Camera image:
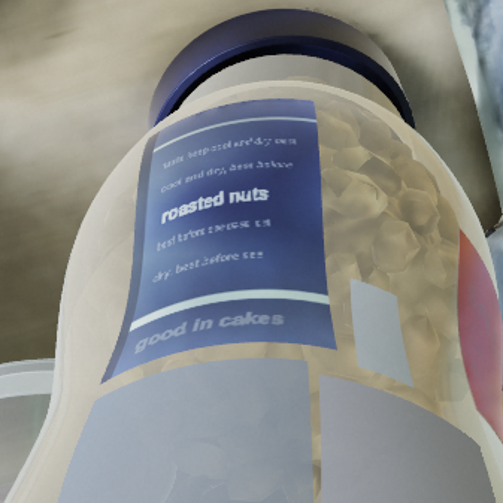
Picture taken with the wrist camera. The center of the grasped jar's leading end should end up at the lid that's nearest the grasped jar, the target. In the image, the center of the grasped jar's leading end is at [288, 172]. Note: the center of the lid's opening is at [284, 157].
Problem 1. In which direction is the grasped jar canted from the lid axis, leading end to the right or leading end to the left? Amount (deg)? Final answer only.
right, 6 deg

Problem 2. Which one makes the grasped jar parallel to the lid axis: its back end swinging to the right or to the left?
right

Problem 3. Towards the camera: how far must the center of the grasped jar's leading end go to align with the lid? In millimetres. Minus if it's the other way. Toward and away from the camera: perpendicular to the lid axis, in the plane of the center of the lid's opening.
-0.2

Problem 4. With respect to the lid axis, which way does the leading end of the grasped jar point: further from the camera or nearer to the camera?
further

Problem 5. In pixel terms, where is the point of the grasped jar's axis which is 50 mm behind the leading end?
[286, 289]

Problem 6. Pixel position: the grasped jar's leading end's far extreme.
[310, 277]

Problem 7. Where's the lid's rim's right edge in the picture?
[409, 129]

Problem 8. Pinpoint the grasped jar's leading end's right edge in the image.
[414, 150]

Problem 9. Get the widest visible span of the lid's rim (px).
253 px

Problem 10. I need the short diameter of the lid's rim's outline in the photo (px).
211 px

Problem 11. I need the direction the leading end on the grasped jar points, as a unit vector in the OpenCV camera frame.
[-0.01, -0.45, 0.90]

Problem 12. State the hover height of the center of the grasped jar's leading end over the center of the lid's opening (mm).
7.0 mm

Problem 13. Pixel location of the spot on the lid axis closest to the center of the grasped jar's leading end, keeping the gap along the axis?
[288, 173]

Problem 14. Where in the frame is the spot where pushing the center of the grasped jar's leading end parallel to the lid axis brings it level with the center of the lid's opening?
[284, 156]
